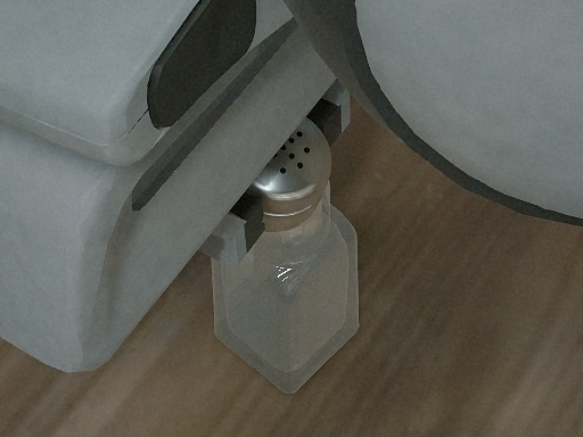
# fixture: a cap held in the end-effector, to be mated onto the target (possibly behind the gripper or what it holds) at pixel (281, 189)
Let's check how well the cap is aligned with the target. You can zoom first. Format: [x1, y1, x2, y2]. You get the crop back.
[150, 100, 420, 370]
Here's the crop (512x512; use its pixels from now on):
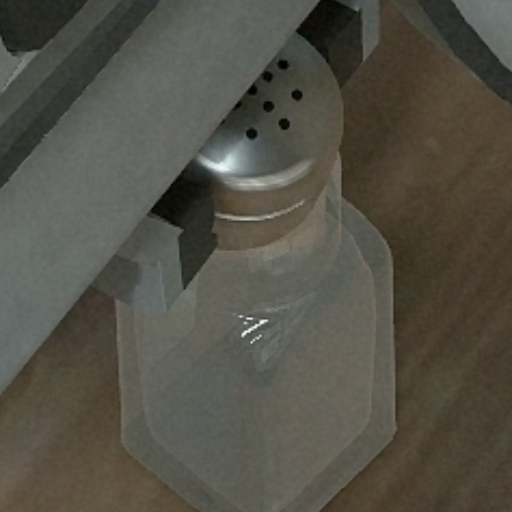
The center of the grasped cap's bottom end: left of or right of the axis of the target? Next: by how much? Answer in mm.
left, 4.1 mm
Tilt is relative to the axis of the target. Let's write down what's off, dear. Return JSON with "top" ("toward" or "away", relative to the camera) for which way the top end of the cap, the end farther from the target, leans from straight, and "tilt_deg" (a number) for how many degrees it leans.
{"top": "toward", "tilt_deg": 9.0}
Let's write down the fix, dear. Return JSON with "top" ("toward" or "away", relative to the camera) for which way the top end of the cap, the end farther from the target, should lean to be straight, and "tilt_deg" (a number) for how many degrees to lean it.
{"top": "away", "tilt_deg": 9.0}
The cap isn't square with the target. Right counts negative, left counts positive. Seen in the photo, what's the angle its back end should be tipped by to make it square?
12.2°
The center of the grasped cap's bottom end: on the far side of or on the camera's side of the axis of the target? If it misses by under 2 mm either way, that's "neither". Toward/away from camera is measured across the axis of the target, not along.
camera's side
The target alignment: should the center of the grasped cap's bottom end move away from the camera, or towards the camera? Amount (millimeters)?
away, 9.2 mm
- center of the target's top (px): [249, 169]
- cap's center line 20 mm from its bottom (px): [248, 97]
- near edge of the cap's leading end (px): [223, 250]
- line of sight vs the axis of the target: 34.1°
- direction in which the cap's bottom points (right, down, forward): [-0.20, 0.40, 0.89]
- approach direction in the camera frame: [0.01, 0.54, 0.84]
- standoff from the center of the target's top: 18.1 mm
